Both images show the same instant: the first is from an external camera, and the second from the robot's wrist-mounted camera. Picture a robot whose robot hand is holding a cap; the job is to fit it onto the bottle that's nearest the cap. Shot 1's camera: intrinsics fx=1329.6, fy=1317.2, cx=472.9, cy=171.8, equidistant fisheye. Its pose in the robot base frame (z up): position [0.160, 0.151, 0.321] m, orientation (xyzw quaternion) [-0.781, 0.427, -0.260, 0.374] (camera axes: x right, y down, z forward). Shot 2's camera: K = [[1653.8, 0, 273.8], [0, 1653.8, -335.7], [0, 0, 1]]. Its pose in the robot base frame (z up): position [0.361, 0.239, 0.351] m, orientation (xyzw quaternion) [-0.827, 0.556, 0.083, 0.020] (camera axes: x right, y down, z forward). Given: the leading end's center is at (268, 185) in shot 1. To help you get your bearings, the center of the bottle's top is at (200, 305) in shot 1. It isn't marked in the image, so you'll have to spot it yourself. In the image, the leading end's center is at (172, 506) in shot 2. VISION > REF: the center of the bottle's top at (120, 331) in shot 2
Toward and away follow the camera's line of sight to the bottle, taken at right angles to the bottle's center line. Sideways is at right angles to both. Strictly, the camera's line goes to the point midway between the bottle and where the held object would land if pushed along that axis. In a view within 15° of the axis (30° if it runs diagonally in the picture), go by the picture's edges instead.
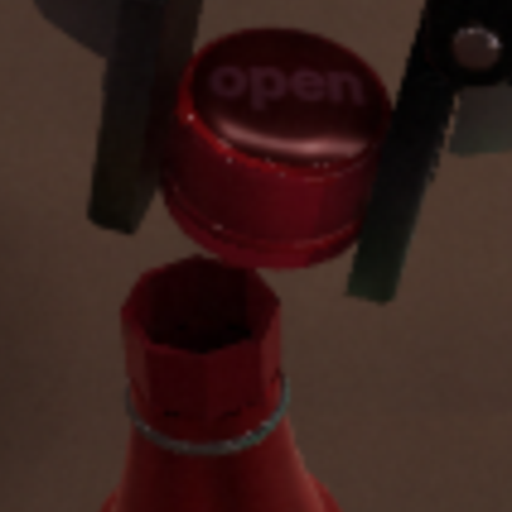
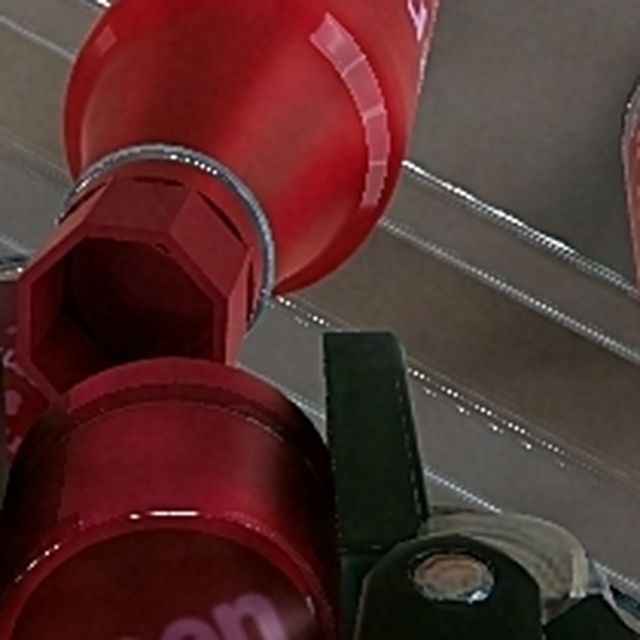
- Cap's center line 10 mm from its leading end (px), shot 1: (279, 134)
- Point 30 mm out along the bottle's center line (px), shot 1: (191, 141)
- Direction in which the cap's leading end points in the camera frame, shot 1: [-0.25, 0.67, 0.70]
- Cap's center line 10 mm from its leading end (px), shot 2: (168, 592)
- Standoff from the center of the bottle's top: 26 mm
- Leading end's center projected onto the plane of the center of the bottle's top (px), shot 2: (229, 362)
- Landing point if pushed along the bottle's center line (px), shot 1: (270, 329)

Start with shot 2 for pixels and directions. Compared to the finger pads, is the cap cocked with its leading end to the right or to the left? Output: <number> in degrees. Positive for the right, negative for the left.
0

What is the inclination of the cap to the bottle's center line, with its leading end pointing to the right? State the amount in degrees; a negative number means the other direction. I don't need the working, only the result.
-13

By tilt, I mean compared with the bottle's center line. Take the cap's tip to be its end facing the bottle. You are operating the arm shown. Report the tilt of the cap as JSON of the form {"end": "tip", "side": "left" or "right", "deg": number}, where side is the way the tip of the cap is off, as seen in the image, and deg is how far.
{"end": "tip", "side": "left", "deg": 13}

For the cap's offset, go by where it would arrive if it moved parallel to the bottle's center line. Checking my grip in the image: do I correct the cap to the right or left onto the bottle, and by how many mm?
Left, 11 mm

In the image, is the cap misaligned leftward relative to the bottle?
No

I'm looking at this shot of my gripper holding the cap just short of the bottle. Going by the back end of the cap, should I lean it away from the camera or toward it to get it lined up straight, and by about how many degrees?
Toward the camera, 3°

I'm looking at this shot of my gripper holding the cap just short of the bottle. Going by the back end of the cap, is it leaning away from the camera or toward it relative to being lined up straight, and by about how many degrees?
Away from the camera, 3°
